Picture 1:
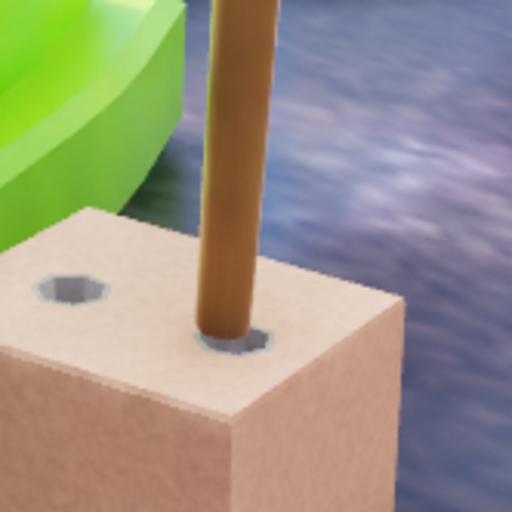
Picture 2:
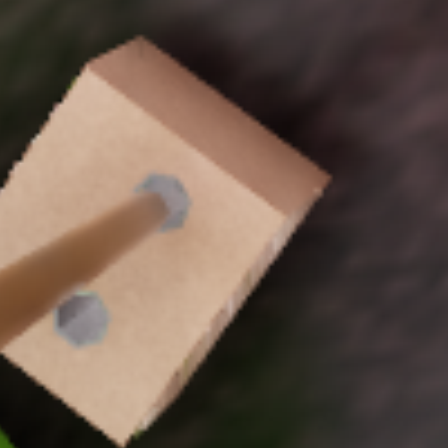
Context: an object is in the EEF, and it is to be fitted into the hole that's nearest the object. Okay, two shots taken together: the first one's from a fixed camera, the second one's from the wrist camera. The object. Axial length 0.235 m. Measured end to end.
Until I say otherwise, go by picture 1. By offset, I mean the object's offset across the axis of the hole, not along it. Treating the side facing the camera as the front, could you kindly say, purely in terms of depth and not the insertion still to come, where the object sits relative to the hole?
Behind it
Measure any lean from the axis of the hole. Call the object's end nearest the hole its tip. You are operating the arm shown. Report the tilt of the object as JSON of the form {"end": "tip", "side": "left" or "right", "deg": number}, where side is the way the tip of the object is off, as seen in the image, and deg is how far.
{"end": "tip", "side": "left", "deg": 3}
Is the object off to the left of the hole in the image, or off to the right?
It's off to the left.
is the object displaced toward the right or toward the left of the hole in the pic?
toward the left
